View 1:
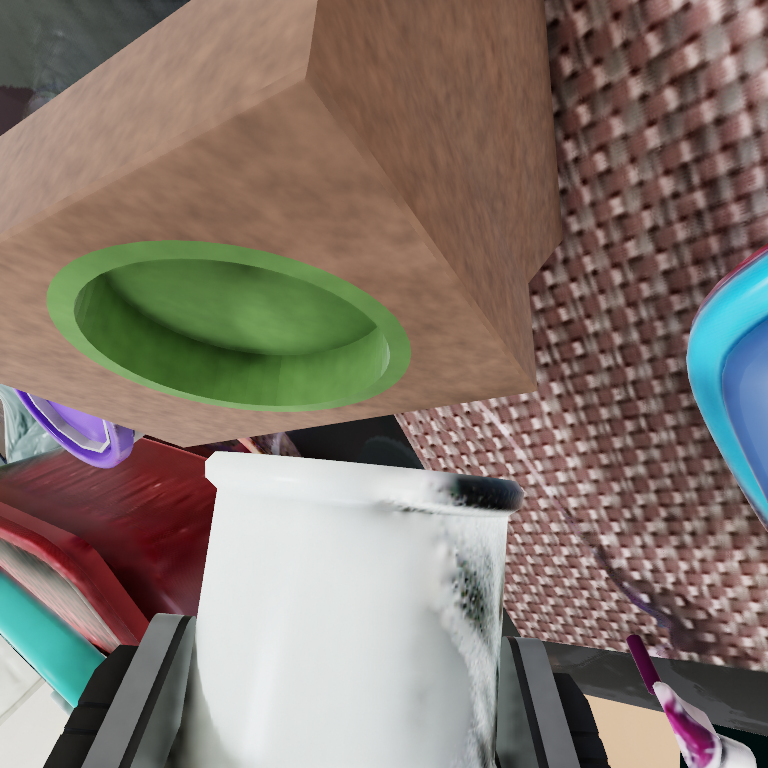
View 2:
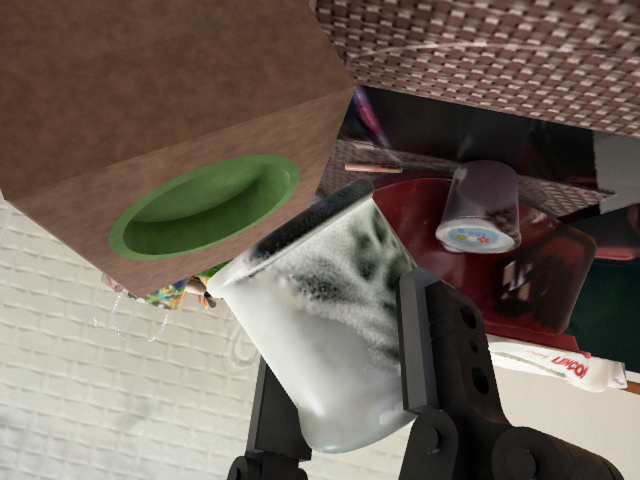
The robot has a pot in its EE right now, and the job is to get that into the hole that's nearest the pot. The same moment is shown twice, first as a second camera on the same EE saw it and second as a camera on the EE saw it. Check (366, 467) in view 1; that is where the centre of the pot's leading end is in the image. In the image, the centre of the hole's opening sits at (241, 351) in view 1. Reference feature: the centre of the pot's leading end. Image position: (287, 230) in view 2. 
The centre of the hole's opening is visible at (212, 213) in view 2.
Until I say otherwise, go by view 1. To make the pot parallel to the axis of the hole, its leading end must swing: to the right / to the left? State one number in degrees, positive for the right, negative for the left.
-1

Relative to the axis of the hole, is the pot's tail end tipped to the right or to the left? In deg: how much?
1 deg left

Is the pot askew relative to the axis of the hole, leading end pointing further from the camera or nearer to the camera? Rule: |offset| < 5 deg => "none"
nearer

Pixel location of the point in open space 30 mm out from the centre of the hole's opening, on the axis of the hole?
(218, 483)

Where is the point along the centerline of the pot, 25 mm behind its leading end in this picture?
(353, 591)

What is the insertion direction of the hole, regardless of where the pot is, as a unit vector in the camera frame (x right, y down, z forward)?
[0.04, -0.91, 0.41]

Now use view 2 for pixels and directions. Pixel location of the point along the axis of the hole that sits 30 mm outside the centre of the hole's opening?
(244, 282)

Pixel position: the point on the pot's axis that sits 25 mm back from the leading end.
(328, 292)

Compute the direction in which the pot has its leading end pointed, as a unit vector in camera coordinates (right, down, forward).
[-0.56, -0.83, 0.00]

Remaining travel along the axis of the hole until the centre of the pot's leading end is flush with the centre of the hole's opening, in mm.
24.5 mm

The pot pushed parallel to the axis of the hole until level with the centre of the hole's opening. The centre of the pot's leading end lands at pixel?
(256, 169)

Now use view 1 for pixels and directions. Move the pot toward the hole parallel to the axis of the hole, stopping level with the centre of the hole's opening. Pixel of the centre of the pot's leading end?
(372, 364)

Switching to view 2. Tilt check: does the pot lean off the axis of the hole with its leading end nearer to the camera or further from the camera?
nearer

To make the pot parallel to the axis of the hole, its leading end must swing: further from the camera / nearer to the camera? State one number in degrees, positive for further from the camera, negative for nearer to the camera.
11
